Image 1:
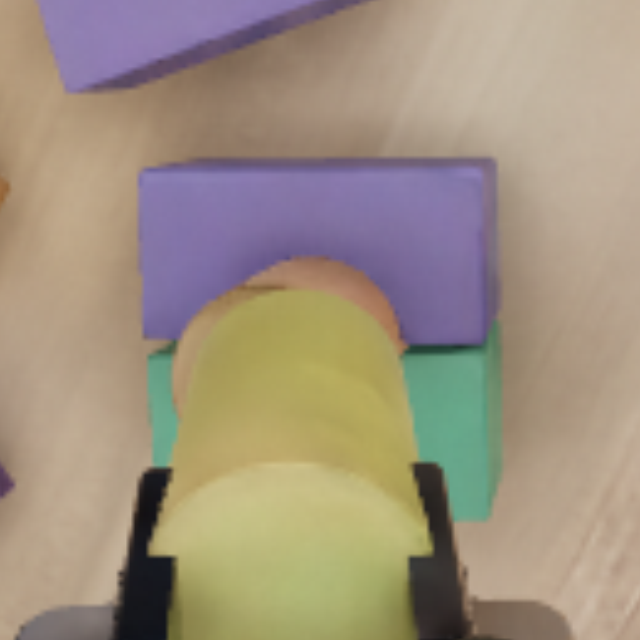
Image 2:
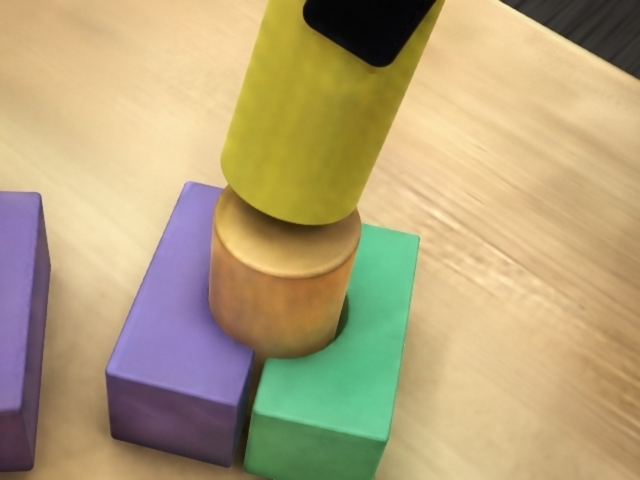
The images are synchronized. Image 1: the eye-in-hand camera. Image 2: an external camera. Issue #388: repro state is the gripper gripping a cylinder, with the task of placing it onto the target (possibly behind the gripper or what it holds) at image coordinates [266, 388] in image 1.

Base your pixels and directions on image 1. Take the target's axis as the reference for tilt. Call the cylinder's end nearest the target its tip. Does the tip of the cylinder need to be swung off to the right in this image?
Yes.
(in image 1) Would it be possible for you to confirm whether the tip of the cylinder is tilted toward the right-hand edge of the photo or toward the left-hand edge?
It is tilted toward the left-hand edge.
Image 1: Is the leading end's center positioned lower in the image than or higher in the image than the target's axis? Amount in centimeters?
higher, 0.24 cm
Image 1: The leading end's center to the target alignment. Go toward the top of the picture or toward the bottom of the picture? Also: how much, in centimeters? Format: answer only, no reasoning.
down, 0.24 cm
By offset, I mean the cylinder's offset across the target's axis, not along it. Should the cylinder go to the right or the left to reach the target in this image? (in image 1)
The left
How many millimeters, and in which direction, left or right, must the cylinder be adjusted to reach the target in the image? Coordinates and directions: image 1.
7.5 mm, left
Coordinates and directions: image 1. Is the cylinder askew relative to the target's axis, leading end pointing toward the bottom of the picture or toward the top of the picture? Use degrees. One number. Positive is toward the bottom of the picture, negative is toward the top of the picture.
-8.0
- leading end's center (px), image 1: (297, 387)
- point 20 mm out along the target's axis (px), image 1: (238, 415)
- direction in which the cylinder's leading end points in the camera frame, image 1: [0.01, -0.09, 1.00]
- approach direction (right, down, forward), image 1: [0.22, 0.05, 0.97]
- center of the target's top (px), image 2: (288, 217)
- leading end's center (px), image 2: (289, 177)
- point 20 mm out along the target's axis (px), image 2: (296, 166)
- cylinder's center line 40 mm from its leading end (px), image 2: (338, 49)
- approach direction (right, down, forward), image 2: [-0.13, 0.63, 0.77]
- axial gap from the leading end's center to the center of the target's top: 0.72 cm
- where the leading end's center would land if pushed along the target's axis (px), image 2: (287, 195)
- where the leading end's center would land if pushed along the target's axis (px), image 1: (306, 378)
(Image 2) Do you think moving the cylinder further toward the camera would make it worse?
No
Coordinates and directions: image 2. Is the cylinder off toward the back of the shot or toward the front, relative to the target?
Toward the back
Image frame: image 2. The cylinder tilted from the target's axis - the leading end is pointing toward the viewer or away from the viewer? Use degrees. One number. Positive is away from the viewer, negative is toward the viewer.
-11.0
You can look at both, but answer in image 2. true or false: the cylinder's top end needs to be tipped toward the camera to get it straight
true
